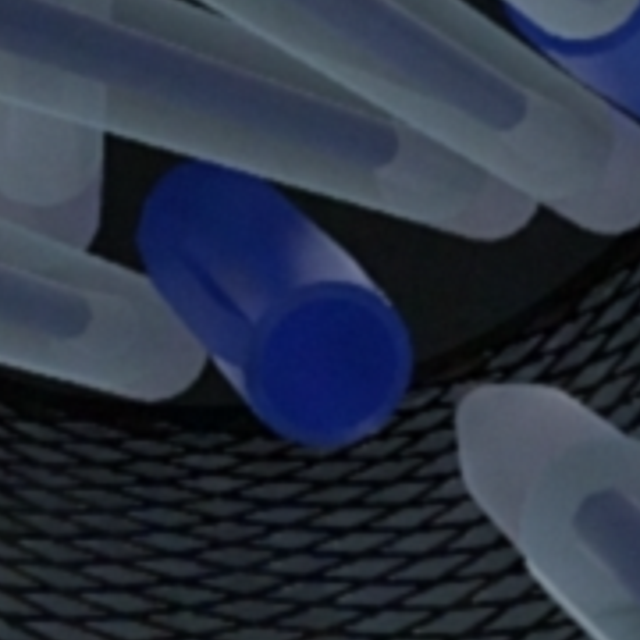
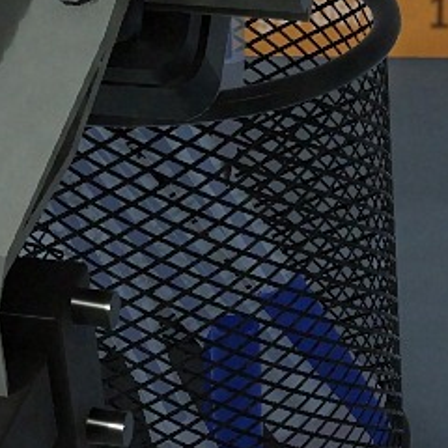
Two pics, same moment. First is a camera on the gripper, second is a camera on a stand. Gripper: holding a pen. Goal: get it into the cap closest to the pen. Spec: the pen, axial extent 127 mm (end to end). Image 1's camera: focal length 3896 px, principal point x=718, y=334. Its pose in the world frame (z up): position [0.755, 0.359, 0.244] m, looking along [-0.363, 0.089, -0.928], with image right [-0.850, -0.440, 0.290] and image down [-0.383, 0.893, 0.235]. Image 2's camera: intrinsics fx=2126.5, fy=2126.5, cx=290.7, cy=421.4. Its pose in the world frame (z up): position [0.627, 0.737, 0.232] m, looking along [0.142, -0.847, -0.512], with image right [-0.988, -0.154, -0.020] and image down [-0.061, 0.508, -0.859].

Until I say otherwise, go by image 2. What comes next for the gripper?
Move the pen 5 mm towards the camera. Then guide it straight in.

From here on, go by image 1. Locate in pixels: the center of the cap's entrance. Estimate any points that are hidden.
x=328, y=364

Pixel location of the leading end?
x=456, y=389

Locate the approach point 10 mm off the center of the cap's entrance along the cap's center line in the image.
x=366, y=411

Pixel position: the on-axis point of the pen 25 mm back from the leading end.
x=606, y=523

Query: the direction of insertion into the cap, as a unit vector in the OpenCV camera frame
[-0.29, -0.23, 0.93]

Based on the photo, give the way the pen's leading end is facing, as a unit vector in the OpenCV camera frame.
[-0.31, -0.21, 0.93]

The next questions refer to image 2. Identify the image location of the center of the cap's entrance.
x=234, y=324

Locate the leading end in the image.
x=227, y=185

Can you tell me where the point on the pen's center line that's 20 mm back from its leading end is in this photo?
x=225, y=83

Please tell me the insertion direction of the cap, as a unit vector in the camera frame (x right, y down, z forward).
[0.02, 0.86, 0.51]

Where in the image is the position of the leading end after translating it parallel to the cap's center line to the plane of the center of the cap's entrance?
x=232, y=311

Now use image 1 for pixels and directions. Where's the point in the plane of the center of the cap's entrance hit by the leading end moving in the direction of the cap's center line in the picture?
x=345, y=268
